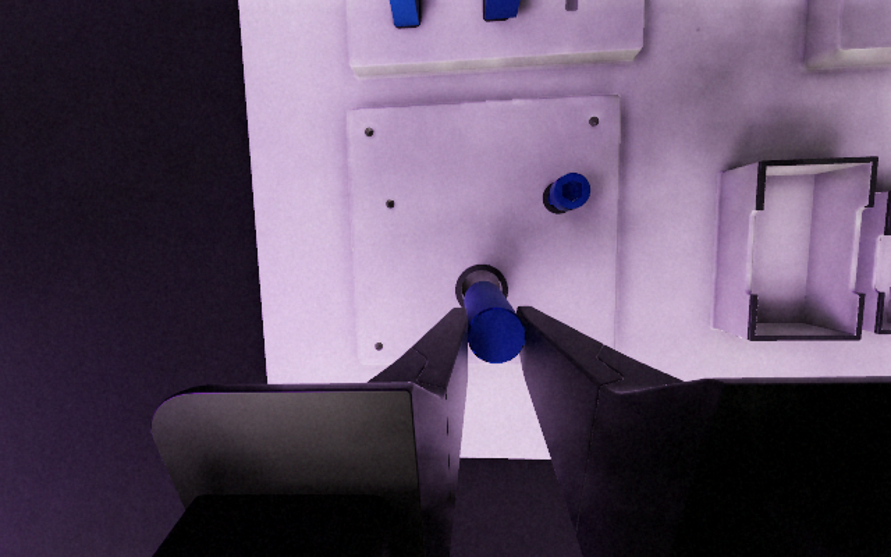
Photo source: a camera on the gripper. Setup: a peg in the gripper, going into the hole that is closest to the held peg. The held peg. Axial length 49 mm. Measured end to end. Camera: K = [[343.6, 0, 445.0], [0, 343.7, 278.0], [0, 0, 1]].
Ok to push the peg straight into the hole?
Not yet. Tilt the peg's tail end 2° toward the top of the picture, pivoting on its leading end. Move the peg 0.8 mm to the left and 3.6 mm toward the top of the picture. Then push it straight in.
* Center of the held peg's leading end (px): (483, 299)
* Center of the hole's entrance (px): (481, 290)
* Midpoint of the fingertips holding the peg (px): (486, 322)
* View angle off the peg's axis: 12°
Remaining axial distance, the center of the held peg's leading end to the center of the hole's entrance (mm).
Can't tell exactly from nearly end-on: probably 0 to 12 mm. A side view would help.
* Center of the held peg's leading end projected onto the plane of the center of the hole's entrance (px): (483, 298)
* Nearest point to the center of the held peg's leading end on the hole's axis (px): (481, 291)
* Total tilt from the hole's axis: 3°
